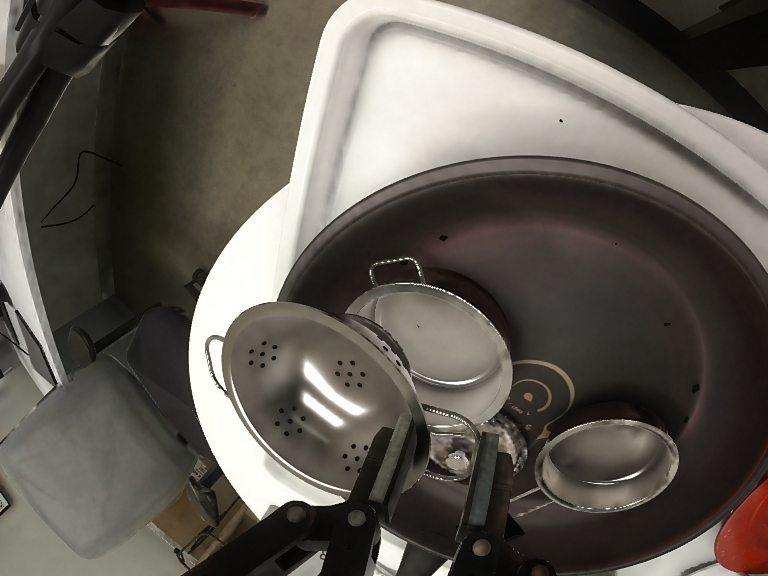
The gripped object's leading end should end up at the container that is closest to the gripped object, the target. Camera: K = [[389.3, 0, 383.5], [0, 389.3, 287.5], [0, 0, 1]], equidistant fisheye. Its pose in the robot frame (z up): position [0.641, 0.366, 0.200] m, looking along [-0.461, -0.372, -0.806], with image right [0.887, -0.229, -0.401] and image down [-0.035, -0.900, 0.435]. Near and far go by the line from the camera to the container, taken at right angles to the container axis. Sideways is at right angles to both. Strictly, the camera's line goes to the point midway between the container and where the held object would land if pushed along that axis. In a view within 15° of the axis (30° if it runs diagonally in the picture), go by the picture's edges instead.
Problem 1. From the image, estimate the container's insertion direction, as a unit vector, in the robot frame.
[0.00, 0.00, -1.00]
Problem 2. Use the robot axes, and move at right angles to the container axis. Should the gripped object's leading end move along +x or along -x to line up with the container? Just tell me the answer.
+x
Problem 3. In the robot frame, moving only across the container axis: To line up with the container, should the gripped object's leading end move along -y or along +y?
-y
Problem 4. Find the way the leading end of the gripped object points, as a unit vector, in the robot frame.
[-0.02, -0.09, -1.00]
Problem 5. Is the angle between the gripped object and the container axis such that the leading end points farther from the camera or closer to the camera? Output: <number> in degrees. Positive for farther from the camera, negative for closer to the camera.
5
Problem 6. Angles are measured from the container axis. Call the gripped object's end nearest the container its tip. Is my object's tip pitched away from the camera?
Yes.
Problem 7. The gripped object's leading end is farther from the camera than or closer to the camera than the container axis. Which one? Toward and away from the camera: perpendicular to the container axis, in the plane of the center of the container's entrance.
closer
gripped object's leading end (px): (356, 366)
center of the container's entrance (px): (419, 366)
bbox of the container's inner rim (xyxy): [345, 292, 502, 426]
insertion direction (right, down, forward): [0.40, -0.44, 0.81]
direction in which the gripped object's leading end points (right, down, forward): [0.40, -0.35, 0.85]
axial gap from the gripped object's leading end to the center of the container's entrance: 29 mm
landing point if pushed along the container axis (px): (380, 335)
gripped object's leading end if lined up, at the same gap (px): (400, 401)
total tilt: 6°
